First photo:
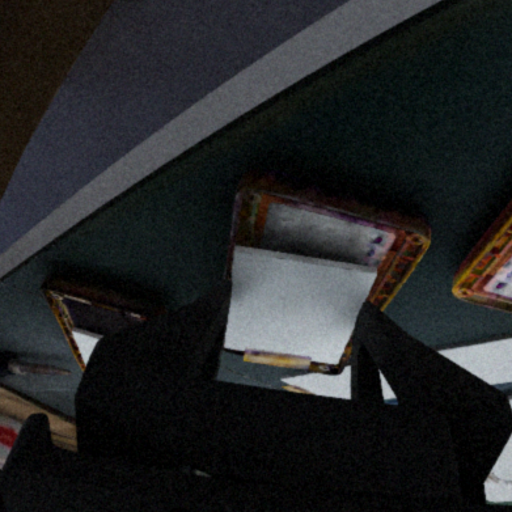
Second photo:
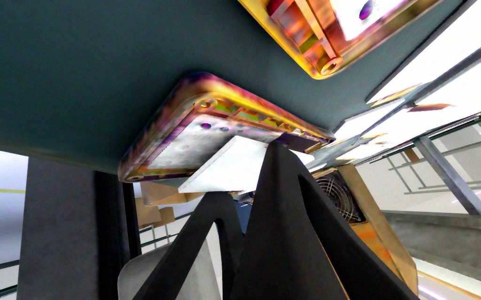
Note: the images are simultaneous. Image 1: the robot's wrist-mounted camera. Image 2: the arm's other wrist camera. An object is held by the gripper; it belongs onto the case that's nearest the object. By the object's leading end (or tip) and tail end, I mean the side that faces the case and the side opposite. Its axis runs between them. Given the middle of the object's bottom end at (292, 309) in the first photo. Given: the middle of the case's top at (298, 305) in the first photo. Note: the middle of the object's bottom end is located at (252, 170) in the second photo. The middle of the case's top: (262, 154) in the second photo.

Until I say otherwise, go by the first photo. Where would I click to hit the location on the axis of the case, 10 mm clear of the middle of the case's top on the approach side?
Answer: (293, 331)
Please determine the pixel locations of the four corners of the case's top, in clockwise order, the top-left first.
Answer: (231, 179), (439, 231), (338, 377), (212, 348)
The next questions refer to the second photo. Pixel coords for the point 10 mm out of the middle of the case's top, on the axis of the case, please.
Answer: (269, 171)
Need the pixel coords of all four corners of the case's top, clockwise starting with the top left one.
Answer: (193, 80), (338, 139), (276, 169), (112, 185)
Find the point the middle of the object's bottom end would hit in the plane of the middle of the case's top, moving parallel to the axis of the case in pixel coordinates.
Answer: (247, 156)
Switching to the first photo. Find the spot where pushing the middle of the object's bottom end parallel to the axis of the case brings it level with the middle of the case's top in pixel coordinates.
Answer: (297, 289)
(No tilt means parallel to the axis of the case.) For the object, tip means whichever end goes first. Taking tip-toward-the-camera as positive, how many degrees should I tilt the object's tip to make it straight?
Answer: 7 degrees
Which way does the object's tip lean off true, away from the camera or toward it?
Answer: Away
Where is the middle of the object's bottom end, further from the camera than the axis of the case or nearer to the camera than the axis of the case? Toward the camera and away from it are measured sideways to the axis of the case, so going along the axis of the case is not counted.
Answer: nearer
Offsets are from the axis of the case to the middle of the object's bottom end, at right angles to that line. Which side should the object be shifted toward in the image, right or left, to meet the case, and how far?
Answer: Right, 1.6 mm
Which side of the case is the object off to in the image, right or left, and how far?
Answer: Left, 1.6 mm
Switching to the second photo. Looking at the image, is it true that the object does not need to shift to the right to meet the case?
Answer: No
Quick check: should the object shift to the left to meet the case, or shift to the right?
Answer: It should shift to the right.
